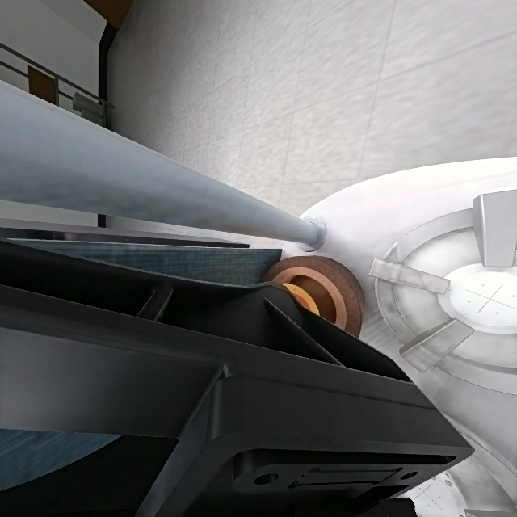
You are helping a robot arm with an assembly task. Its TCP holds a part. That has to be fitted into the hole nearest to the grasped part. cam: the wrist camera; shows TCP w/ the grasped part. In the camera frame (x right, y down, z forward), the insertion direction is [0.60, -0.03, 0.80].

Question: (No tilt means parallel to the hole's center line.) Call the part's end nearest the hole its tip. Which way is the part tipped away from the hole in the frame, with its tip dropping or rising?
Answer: dropping

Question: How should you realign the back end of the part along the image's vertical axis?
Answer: Tilt it down

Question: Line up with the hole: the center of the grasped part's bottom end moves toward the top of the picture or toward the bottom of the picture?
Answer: Up
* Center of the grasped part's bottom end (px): (287, 316)
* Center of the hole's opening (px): (300, 307)
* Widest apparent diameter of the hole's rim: 72 px
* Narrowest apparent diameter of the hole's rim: 59 px
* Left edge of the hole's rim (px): (272, 302)
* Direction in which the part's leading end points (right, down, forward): [0.62, 0.04, 0.78]
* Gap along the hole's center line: 23.7 mm
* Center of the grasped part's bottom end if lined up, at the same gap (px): (289, 315)
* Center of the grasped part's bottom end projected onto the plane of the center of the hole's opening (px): (297, 309)
